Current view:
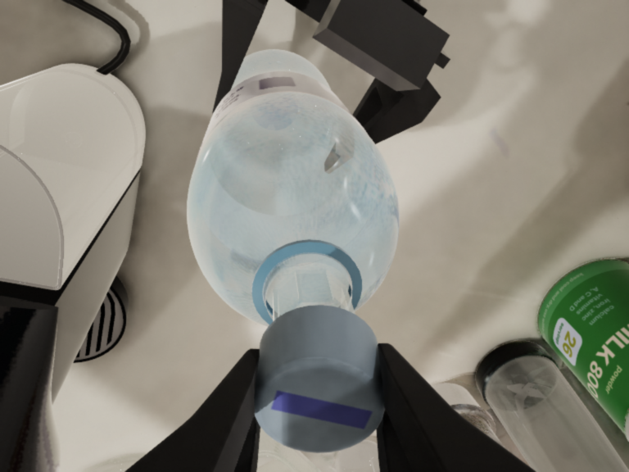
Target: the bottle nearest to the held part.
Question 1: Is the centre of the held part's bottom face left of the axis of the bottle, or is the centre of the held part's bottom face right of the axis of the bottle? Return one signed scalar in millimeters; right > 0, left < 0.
0
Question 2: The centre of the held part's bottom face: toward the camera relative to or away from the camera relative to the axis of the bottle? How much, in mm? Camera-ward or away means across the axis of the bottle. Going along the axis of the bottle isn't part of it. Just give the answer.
Toward, 2 mm
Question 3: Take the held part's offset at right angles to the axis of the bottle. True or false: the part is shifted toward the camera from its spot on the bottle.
True
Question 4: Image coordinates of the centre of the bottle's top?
(314, 331)
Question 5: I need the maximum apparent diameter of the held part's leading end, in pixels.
119 px
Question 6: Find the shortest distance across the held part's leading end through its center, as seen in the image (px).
91 px
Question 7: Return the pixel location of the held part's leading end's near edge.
(310, 305)
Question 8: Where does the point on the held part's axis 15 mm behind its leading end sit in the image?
(319, 402)
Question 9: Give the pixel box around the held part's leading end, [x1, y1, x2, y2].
[259, 305, 378, 396]
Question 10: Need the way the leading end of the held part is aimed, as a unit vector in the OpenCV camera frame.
[0.01, -0.47, 0.88]
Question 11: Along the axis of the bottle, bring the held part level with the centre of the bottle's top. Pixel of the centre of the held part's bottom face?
(313, 325)
